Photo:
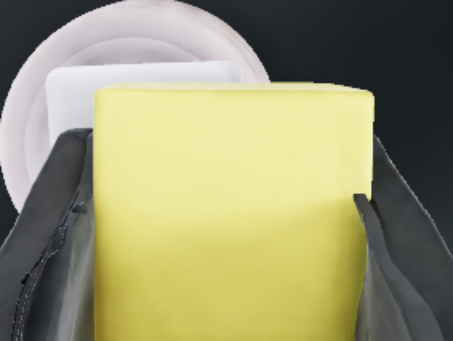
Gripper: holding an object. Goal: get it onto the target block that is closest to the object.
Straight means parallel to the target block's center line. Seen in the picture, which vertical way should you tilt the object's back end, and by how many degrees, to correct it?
Up, 2°
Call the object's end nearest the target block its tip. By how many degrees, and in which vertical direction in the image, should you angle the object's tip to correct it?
2° down
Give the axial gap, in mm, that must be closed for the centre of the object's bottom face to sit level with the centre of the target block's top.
Hard to tell from nearly end-on: roughly 2 to 17 mm. A look from the side would settle it.
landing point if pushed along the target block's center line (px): (221, 185)
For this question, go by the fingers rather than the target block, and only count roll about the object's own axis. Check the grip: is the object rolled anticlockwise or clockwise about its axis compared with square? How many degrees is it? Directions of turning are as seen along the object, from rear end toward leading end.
1° anticlockwise
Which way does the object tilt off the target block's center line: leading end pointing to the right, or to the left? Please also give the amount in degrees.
1° right
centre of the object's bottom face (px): (222, 188)
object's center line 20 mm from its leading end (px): (227, 210)
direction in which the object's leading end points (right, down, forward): [0.00, -0.16, 0.99]
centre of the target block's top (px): (149, 161)
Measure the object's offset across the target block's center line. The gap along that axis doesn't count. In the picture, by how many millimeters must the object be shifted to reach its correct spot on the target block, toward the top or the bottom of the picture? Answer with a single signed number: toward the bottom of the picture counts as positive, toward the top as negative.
-4.1 mm
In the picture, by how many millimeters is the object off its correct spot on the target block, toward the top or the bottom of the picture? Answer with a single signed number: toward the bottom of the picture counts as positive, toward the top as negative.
+4.1 mm
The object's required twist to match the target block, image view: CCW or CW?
CCW
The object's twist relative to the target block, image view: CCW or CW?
CW
